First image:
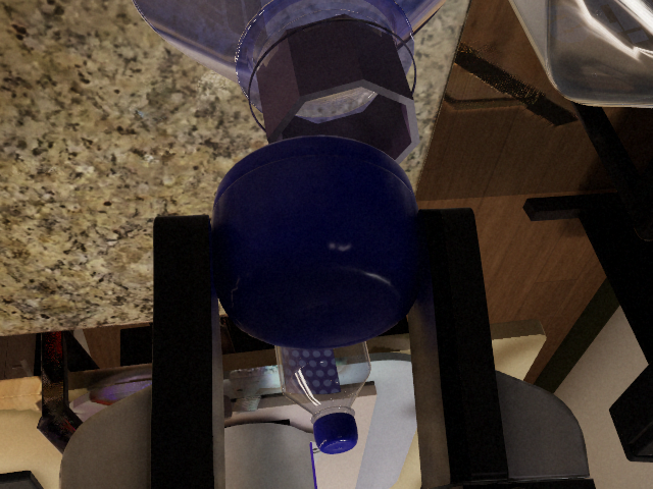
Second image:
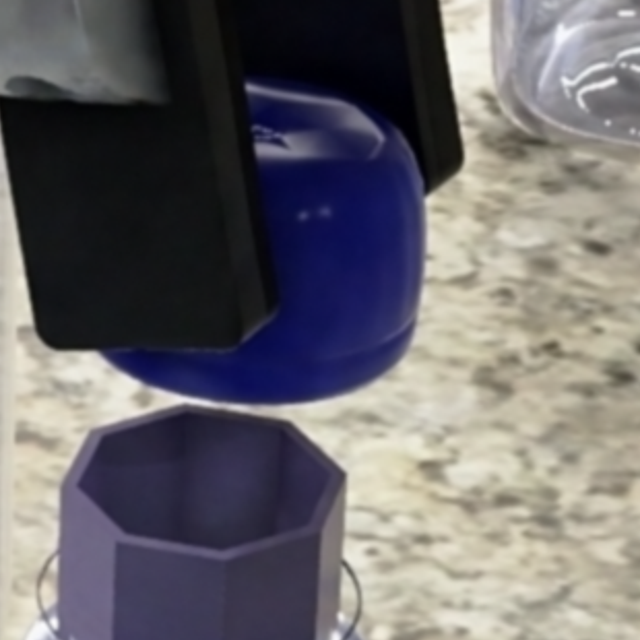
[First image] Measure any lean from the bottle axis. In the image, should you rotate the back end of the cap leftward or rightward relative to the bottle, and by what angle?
Rightward, 6°

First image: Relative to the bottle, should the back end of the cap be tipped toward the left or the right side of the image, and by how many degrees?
Toward the right side, 6 degrees

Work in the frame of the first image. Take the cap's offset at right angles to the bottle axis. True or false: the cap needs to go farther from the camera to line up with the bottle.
True

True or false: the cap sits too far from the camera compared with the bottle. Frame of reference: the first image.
False

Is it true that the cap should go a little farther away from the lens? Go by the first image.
Yes

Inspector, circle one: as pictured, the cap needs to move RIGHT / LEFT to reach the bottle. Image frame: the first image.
Right

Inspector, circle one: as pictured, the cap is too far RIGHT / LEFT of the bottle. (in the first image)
Left
